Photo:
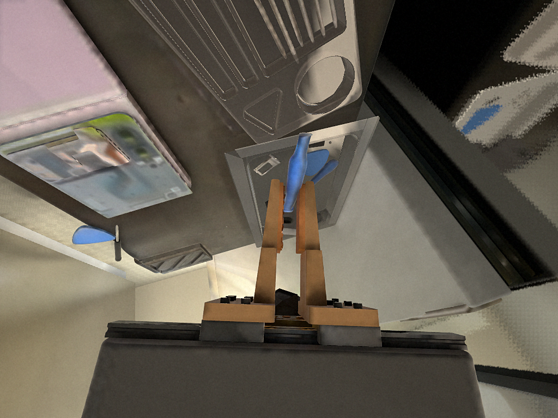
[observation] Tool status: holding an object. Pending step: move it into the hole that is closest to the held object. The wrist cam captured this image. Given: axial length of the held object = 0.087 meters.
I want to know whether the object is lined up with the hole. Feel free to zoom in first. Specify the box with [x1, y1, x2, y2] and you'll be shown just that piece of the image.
[220, 170, 320, 270]
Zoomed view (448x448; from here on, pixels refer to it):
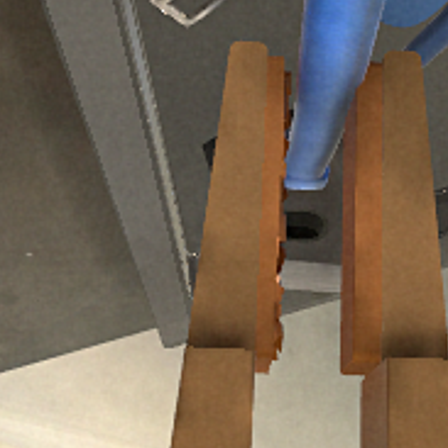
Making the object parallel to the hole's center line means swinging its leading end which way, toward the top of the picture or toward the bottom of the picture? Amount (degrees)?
1° up
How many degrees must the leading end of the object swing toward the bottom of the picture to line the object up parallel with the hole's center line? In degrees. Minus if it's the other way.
-1
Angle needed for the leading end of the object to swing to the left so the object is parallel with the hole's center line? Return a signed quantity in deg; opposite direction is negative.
-1
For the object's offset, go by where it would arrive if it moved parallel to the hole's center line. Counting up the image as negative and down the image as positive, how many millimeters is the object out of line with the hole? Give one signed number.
+4.1 mm
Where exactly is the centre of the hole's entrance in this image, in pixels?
(299, 225)
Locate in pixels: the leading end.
(298, 184)
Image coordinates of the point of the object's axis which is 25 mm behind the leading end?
(311, 128)
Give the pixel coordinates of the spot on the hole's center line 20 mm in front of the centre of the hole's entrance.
(305, 197)
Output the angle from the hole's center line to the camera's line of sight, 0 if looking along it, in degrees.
14
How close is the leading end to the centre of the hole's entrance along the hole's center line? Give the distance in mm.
Can't tell exactly from nearly end-on: roughly 32 to 53 mm. A look from the side would settle it.
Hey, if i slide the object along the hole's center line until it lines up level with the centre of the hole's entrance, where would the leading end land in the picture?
(287, 245)
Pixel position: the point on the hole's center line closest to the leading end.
(313, 159)
